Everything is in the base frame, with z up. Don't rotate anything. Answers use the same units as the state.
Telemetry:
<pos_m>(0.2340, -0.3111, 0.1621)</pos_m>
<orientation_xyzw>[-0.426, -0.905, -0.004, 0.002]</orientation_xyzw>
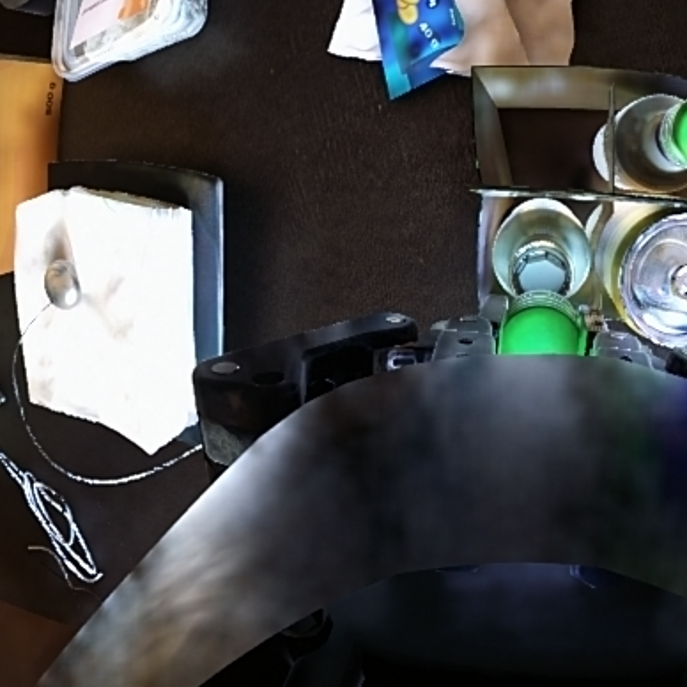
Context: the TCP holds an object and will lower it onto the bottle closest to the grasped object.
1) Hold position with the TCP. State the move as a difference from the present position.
(0.0000, 0.0000, 0.0000)
